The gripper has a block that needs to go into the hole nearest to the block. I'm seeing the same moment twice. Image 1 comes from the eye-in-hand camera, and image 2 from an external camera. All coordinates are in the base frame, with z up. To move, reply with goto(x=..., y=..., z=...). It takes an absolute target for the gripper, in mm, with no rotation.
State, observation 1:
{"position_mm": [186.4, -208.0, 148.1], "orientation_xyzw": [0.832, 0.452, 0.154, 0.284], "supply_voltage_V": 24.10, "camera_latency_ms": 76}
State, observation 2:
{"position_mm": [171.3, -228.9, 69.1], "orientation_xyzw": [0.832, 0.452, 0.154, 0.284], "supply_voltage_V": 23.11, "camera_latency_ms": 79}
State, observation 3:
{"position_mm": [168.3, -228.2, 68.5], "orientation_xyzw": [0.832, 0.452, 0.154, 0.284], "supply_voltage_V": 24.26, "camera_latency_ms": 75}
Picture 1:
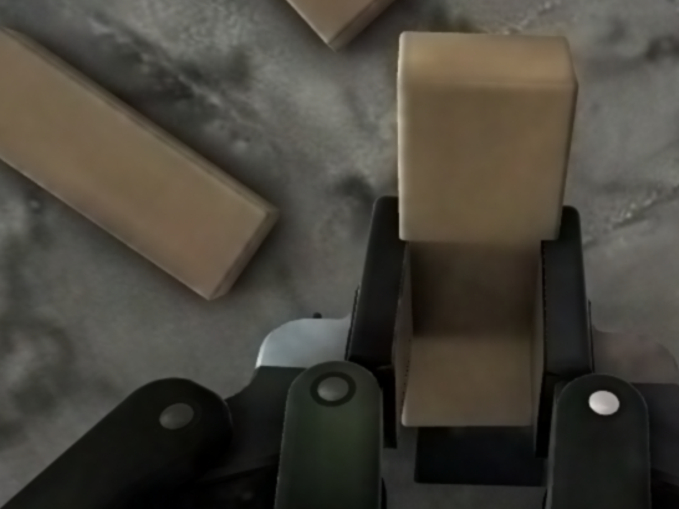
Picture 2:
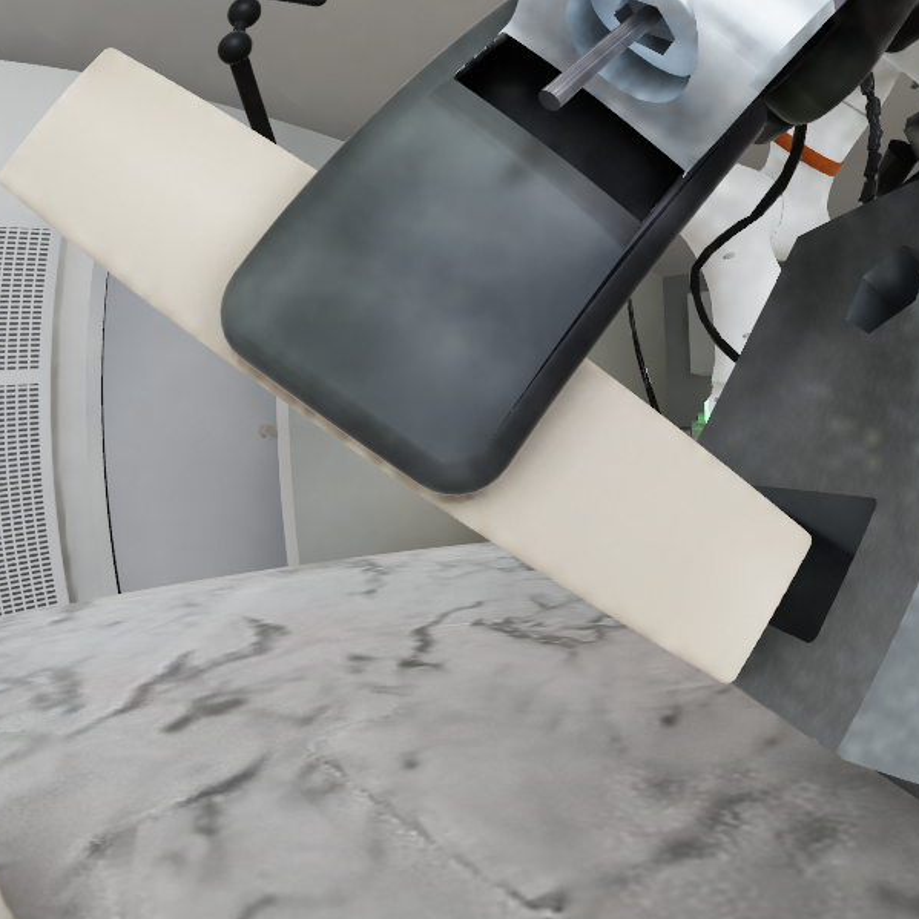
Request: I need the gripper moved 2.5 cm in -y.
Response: goto(x=168.3, y=-253.2, z=68.5)
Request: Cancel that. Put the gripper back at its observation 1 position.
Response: goto(x=186.4, y=-208.0, z=148.1)
